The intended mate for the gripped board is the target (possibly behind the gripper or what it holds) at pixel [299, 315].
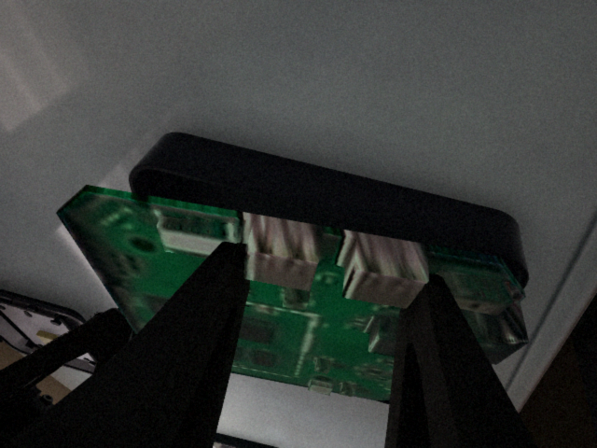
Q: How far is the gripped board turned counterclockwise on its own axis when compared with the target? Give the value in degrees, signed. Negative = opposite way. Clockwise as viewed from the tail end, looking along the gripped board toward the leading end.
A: 0
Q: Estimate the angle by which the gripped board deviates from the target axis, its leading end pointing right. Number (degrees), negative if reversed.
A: -6
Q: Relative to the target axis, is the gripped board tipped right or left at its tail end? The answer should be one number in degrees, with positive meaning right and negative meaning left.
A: +6
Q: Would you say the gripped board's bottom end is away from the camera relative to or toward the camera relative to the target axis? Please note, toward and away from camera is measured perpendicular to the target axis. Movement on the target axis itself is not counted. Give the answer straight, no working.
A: toward
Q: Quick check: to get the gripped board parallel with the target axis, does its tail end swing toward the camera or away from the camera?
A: toward
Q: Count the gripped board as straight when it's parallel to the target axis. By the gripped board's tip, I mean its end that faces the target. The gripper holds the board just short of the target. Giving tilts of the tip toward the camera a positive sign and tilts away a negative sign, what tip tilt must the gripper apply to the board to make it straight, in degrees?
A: -4°
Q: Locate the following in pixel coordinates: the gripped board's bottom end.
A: x=279, y=326
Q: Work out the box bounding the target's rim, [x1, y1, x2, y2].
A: [125, 161, 538, 408]
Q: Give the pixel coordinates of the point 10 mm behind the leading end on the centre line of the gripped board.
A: x=272, y=358
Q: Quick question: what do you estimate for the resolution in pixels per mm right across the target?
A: 2.8
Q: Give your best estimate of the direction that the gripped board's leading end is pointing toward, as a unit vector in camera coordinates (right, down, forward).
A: [0.16, -0.77, 0.62]
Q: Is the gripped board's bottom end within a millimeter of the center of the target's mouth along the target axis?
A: no
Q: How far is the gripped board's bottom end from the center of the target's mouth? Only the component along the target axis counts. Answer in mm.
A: 14.0 mm
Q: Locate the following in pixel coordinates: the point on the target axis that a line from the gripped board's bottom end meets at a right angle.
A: x=288, y=351
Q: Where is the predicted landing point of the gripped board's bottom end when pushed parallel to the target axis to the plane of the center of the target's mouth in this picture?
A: x=291, y=288
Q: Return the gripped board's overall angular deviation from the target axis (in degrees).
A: 7°
